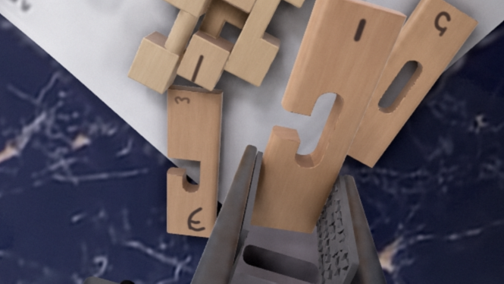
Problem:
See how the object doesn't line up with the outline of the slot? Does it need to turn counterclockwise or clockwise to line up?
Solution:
clockwise
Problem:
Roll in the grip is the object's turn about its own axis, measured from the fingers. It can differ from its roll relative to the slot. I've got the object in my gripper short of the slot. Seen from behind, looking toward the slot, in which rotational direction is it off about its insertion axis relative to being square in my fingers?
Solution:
Counter-clockwise
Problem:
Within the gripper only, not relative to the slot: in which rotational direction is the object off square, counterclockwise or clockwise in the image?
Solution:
Counterclockwise
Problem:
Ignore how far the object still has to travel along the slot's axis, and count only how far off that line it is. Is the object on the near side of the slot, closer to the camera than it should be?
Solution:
No
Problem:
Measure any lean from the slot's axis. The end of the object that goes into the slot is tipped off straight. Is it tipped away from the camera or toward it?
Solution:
away
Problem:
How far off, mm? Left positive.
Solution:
7 mm
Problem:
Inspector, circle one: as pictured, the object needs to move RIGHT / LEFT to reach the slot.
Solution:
Right
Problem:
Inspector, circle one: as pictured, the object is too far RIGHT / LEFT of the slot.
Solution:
Left
